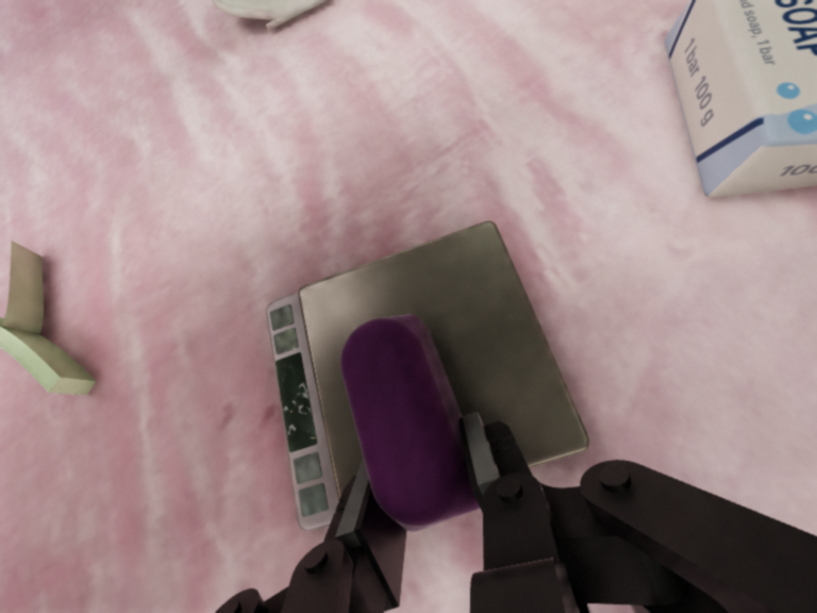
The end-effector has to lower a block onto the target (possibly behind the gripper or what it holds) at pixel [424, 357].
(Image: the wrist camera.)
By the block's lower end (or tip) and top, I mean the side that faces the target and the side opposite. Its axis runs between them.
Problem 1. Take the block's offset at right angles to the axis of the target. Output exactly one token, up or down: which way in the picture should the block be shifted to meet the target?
up
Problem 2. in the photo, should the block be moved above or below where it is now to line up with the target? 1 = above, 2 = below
1
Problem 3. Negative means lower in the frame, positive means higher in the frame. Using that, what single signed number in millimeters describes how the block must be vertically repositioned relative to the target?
+21.9 mm
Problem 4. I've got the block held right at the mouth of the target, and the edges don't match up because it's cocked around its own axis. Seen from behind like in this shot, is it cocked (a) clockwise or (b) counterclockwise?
b
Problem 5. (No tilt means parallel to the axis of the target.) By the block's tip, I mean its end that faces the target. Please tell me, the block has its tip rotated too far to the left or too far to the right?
Too far to the right.
